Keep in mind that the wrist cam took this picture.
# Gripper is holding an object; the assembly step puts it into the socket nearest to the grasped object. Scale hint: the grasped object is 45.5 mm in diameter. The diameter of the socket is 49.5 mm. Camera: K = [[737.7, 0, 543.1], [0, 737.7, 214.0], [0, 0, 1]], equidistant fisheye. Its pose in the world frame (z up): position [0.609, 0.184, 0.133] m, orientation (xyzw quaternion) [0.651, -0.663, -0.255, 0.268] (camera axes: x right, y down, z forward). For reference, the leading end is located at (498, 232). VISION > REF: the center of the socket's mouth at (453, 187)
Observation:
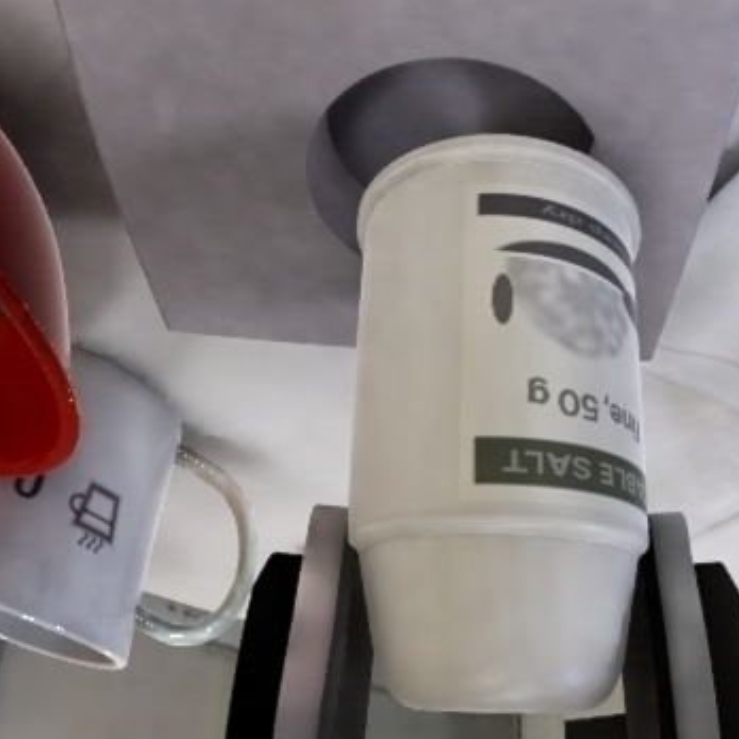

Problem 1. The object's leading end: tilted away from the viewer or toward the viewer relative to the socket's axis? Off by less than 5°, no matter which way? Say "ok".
Toward

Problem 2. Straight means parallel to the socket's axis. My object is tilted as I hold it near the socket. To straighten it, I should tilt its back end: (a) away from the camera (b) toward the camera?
b

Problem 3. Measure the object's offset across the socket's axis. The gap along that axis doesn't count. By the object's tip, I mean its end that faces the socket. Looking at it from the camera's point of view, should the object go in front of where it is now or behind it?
front

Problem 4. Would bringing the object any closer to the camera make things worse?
No

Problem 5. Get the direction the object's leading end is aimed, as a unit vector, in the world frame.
[0.13, -0.01, -0.99]

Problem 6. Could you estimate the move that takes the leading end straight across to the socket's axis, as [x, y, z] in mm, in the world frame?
[4.4, 7.3, 0.0]

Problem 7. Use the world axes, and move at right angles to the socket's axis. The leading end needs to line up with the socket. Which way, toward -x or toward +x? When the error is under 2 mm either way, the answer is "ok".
+x

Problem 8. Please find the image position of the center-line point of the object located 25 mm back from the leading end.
(494, 371)

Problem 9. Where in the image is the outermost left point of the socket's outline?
(306, 178)

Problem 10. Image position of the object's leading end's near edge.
(509, 132)

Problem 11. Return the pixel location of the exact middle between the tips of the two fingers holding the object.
(496, 531)

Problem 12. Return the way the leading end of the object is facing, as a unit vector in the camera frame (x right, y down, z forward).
[-0.01, -0.78, 0.63]

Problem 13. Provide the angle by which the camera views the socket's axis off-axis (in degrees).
42°

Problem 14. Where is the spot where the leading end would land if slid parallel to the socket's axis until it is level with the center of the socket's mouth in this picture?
(499, 206)

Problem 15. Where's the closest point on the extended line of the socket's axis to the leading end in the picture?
(451, 213)

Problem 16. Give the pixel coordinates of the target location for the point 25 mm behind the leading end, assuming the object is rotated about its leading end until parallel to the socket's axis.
(495, 359)
